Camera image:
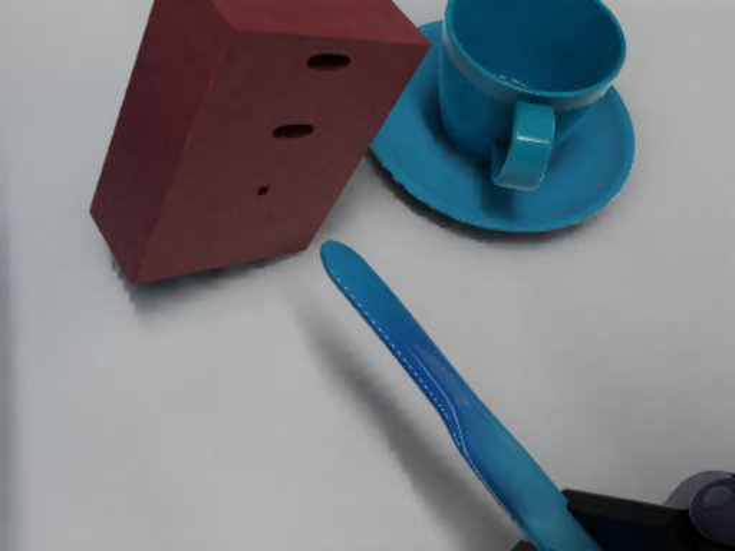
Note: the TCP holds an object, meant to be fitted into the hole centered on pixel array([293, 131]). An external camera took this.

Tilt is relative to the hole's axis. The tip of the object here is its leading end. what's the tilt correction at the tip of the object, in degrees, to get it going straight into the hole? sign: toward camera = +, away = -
-13°
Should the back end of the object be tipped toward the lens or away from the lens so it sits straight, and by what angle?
Toward the lens, 13°
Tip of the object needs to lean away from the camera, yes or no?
Yes
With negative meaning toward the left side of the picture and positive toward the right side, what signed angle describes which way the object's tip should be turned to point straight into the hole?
+3°
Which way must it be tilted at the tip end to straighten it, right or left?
right
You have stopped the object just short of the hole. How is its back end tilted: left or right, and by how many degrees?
Right, 3°
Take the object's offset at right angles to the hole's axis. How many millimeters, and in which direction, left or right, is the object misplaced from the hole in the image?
9.4 mm, left
